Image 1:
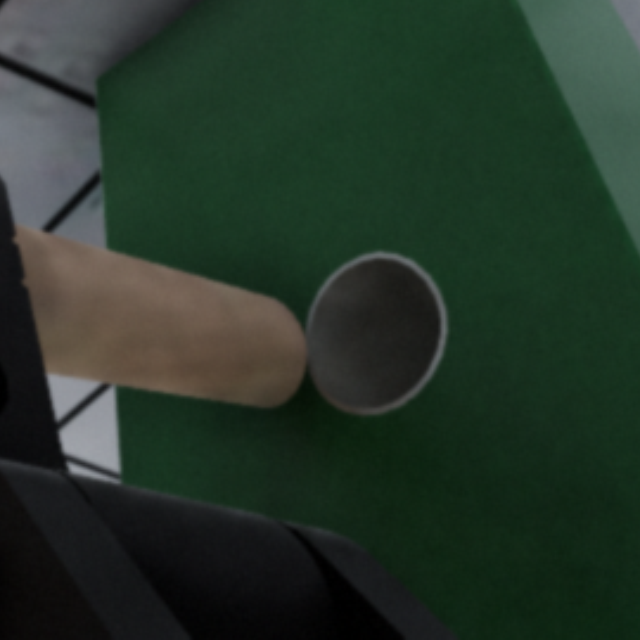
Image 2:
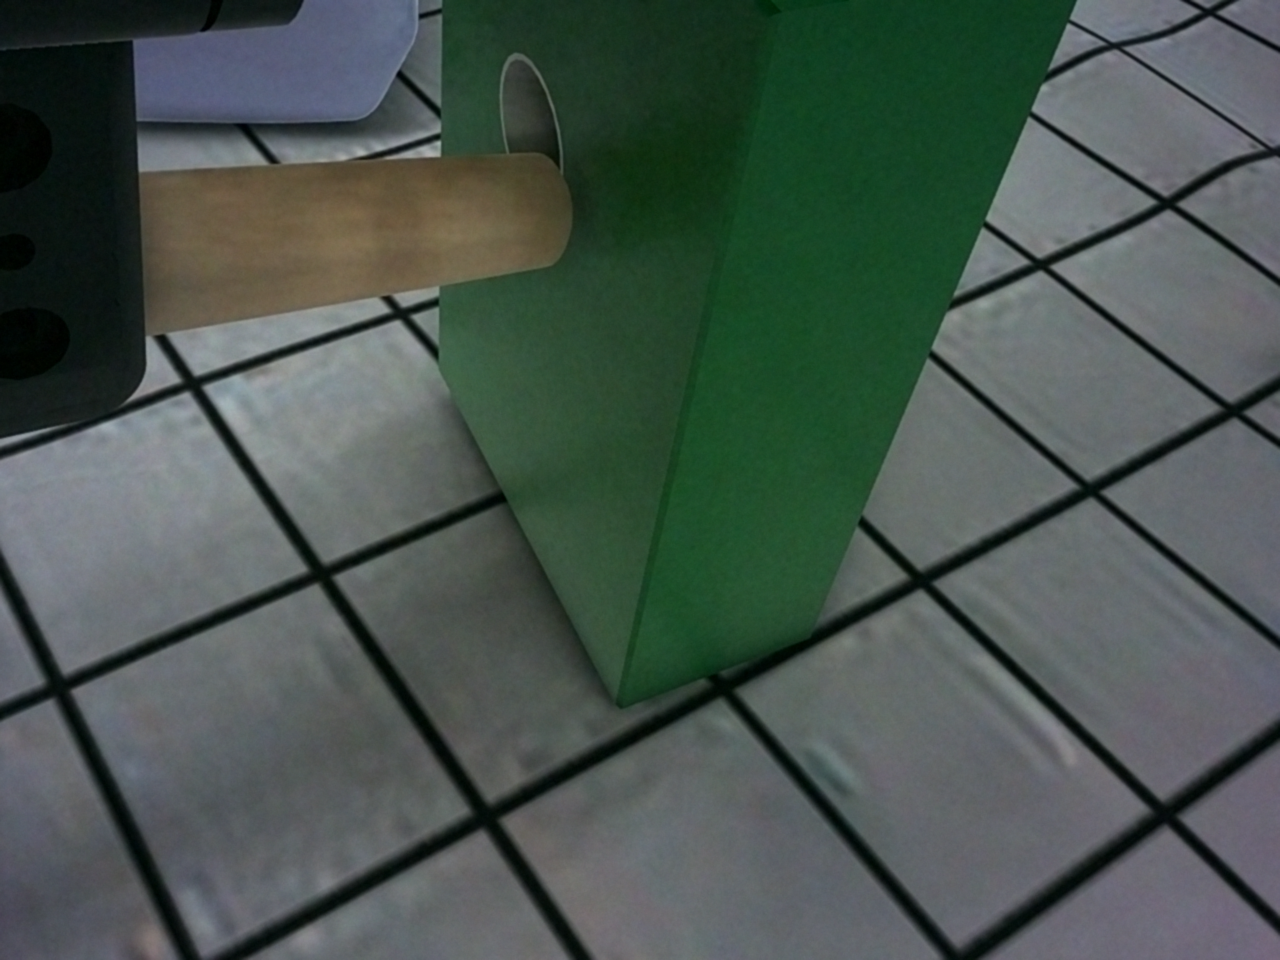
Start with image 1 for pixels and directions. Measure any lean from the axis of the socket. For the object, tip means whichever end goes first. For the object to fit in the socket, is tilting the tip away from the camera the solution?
No
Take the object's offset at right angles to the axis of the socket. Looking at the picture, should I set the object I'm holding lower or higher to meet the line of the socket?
higher
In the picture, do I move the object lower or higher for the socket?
Move it higher in the picture.
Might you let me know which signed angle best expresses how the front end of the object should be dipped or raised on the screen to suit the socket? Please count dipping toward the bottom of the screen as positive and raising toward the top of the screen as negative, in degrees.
+12°
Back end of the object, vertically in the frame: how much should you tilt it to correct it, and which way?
12°, up
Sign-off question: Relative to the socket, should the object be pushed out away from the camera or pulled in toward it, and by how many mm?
In toward the camera, 8.3 mm
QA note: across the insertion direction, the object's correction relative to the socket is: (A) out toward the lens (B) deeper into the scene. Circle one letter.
A
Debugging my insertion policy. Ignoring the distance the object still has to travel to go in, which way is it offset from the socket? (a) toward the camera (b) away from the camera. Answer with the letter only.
b
